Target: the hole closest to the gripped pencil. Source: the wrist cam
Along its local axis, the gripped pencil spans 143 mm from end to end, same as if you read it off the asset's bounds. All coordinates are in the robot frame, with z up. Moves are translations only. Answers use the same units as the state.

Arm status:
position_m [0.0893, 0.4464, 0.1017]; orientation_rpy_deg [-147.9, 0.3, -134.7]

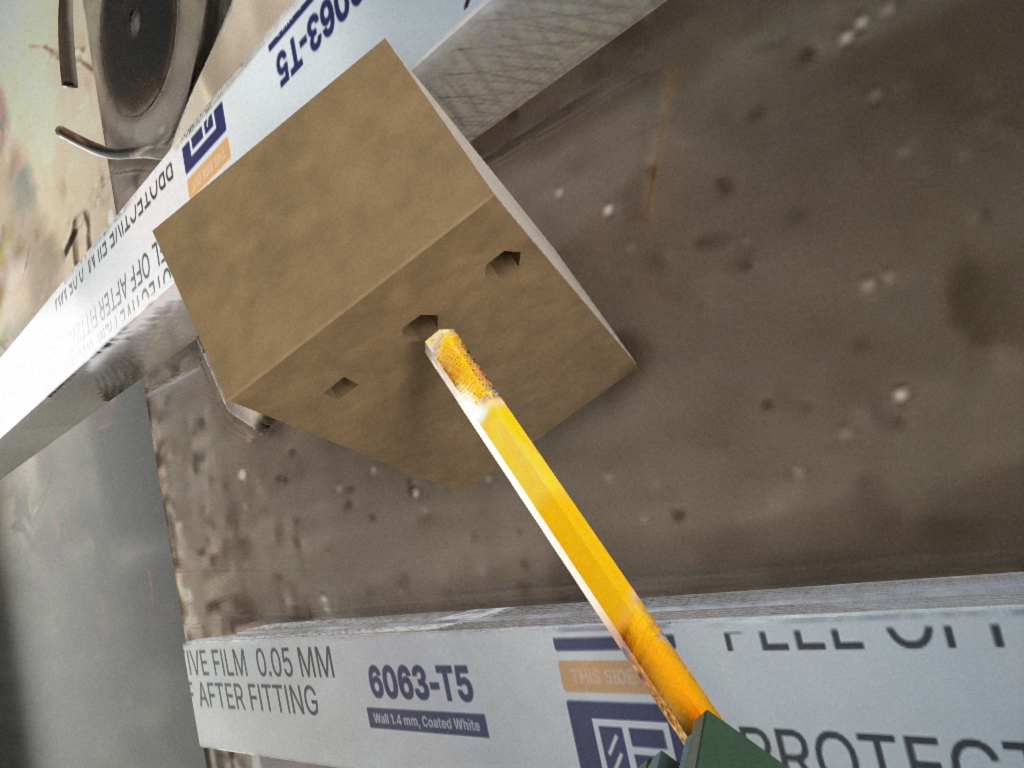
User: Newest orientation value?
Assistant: [-147.9, 0.3, -134.7]
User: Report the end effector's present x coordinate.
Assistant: 0.0893 m
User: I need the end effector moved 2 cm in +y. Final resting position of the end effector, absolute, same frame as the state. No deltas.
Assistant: [0.0893, 0.4664, 0.1017]
